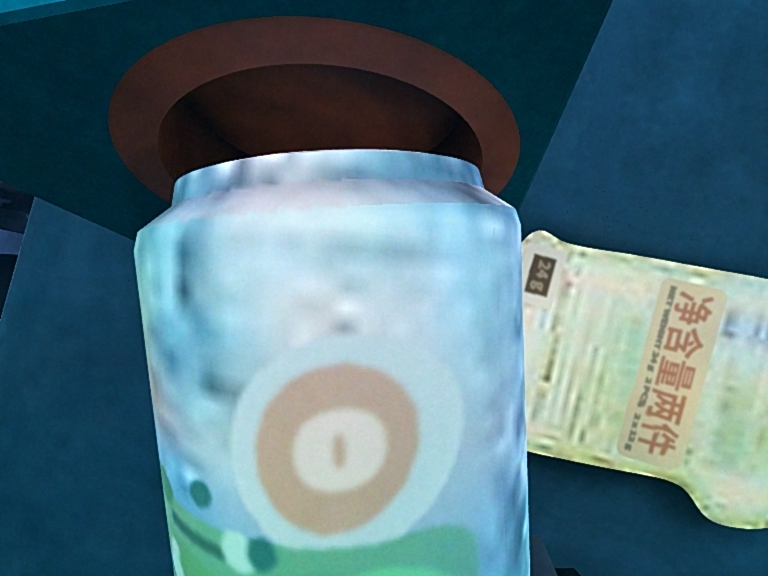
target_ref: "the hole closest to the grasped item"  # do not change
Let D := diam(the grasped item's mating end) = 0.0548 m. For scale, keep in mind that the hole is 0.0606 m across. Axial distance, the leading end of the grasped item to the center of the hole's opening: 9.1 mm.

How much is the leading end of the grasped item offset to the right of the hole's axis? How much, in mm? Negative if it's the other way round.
0.9

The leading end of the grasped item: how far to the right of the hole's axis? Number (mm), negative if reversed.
0.9

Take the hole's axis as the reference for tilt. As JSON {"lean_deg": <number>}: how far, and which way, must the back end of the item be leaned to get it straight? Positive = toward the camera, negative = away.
{"lean_deg": 19}

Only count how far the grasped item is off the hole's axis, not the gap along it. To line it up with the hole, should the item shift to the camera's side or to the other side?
the other side

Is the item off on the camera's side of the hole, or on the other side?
the camera's side
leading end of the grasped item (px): (334, 183)
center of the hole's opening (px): (329, 183)
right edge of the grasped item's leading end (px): (470, 178)
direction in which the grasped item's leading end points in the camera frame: [-0.06, -0.99, -0.10]
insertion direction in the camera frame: [-0.03, -0.97, 0.24]
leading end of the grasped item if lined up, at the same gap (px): (329, 225)
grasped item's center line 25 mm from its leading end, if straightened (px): (333, 344)
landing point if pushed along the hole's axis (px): (334, 133)
